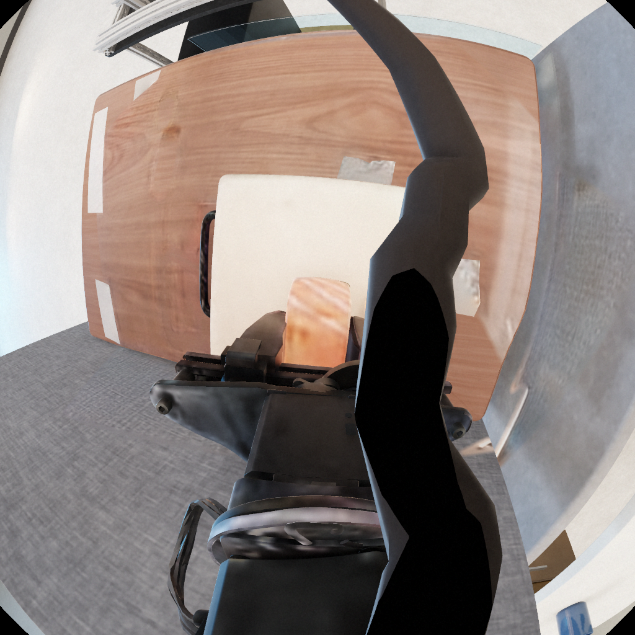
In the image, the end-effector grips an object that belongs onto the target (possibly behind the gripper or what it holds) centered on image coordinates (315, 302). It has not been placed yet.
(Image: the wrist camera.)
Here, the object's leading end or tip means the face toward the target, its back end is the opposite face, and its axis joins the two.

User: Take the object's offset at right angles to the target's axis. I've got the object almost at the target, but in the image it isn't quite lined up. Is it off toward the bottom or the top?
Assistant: bottom

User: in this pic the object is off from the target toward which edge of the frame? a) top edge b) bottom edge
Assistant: b

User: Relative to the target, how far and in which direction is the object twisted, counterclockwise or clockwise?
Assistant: It's twisted 3° counterclockwise.

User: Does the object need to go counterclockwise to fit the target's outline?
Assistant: No

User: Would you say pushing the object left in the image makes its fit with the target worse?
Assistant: No

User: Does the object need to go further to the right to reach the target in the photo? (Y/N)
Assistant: N

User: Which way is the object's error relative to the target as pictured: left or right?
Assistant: Right

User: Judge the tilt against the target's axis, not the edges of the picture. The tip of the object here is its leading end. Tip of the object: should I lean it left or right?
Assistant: Right.

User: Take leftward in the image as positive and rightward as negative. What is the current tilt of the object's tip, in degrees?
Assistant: 13°
